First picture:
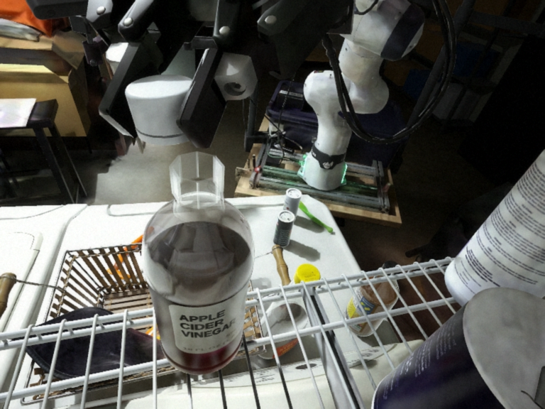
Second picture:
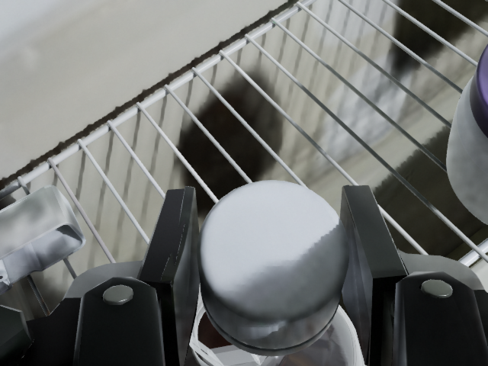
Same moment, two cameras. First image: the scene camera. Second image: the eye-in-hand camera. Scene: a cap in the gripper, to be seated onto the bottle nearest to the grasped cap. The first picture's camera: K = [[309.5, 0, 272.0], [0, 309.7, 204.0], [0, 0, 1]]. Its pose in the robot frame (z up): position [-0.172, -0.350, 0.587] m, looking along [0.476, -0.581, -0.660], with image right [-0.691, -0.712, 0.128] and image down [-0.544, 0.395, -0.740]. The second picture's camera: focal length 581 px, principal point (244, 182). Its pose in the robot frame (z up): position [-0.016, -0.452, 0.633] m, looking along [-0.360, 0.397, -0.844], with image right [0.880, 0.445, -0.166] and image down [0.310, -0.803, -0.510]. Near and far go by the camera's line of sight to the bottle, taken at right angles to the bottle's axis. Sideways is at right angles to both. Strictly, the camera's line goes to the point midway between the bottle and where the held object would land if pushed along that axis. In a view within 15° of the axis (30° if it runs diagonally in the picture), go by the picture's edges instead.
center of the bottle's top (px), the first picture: (197, 165)
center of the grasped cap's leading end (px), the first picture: (172, 128)
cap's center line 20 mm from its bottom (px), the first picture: (162, 86)
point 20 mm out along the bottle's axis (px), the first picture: (195, 129)
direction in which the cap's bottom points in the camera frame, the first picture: [-0.01, 0.76, 0.65]
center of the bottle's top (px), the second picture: (223, 302)
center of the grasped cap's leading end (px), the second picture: (270, 285)
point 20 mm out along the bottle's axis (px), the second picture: (205, 272)
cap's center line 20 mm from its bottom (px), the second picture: (269, 246)
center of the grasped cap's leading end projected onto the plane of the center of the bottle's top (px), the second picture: (278, 307)
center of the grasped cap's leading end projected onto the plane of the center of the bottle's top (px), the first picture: (174, 156)
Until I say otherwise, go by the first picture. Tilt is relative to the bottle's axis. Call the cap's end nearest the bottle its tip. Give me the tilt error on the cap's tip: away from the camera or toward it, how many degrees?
Toward the camera, 3.1°
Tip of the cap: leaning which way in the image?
Right
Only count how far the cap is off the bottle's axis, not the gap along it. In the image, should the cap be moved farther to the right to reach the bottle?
Yes
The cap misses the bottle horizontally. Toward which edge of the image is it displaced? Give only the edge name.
left
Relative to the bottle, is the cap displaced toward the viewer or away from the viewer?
Away from the viewer
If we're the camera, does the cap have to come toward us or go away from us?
toward us
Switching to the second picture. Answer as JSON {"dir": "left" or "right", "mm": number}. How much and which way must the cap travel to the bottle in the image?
{"dir": "left", "mm": 11.9}
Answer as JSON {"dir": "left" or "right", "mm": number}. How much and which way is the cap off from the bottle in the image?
{"dir": "right", "mm": 11.9}
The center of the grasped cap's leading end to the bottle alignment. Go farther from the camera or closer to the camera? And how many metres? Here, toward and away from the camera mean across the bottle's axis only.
farther, 0.0075 m
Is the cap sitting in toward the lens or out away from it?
in
